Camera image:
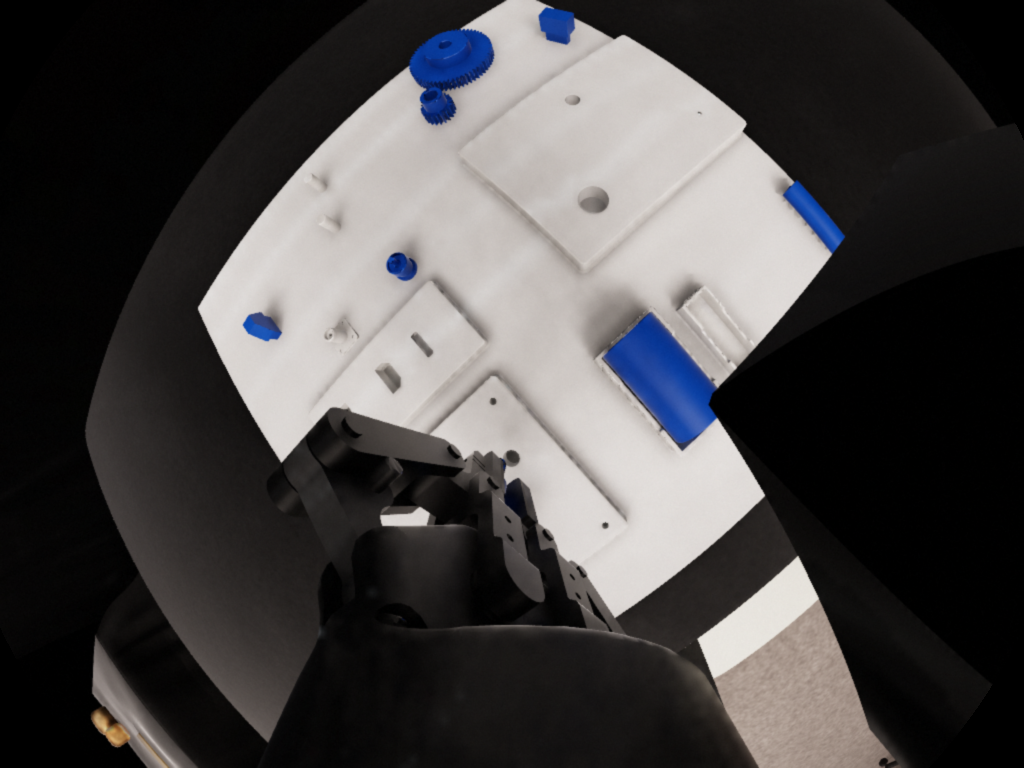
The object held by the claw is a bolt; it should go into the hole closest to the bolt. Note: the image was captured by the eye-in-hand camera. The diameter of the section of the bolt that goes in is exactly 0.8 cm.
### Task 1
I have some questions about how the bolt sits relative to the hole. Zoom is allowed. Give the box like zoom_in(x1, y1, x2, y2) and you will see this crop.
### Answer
zoom_in(470, 410, 570, 510)
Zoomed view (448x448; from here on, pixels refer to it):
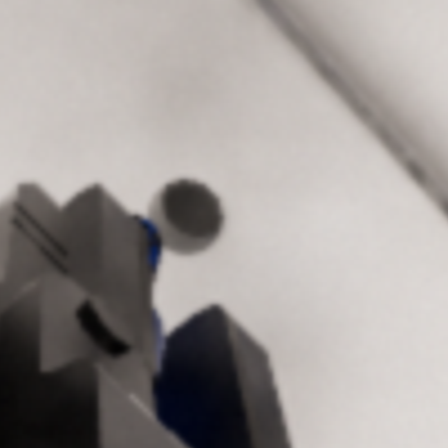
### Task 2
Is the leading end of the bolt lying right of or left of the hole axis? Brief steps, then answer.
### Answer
Leading end at (125, 242), hole at (184, 217)
Gap along the axis ≈ 14.4 mm
Pushed straight in, it lands at (150, 217)
Its miss has a component of 34.4 px left
Scale that way ≈ 8.29 px/mm
Offset = 34.4 / 8.29 = 4.1 mm
Answer: Left
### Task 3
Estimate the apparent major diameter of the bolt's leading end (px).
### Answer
73 px
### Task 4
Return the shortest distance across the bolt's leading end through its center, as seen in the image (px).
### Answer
63 px
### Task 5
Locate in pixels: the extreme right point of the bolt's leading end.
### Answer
(162, 243)
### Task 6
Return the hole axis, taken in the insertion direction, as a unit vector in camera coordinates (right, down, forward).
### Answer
[0.17, -0.01, 0.99]
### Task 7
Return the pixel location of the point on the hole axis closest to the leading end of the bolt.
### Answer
(162, 242)
